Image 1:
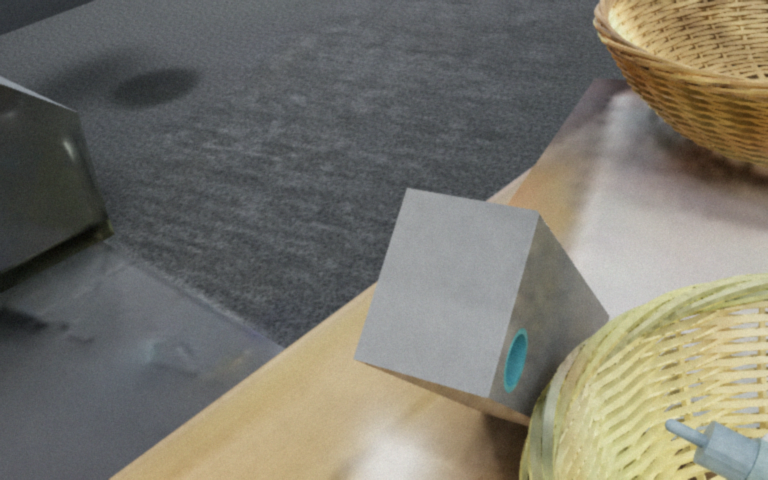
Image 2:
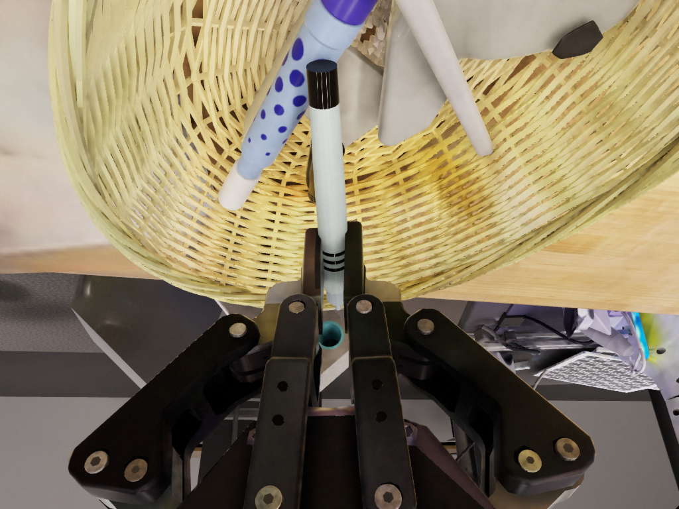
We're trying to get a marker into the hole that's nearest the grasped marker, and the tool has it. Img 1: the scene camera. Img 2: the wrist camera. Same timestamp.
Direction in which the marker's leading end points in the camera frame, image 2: [0.04, 0.71, 0.70]
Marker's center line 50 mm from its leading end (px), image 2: [332, 222]
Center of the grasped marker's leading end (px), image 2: [338, 309]
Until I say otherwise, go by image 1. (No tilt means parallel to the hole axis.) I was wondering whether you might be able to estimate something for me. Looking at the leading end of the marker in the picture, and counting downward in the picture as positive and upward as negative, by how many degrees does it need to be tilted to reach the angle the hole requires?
+12°
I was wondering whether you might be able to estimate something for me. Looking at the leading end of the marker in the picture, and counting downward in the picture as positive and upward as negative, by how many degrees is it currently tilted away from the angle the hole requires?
-12°
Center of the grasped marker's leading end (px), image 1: [665, 422]
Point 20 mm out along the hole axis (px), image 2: [327, 322]
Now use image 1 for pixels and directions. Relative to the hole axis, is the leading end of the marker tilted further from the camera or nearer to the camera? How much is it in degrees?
Nearer, 14°
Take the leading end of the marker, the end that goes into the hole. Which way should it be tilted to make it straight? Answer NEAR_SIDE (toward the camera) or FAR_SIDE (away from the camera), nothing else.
FAR_SIDE
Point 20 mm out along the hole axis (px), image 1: [604, 383]
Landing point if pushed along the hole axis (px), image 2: [339, 332]
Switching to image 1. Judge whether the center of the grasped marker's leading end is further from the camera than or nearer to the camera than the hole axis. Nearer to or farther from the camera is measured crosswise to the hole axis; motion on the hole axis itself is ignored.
Nearer
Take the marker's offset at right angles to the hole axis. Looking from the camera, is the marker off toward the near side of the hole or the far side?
Near side
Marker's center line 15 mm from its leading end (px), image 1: [738, 458]
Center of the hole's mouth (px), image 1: [516, 360]
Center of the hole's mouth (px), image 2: [329, 335]
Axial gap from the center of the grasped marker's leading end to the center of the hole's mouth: 34 mm
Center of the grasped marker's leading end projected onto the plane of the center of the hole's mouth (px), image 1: [507, 378]
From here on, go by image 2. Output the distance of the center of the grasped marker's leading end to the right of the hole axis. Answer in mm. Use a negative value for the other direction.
5
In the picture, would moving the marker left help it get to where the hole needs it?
Yes
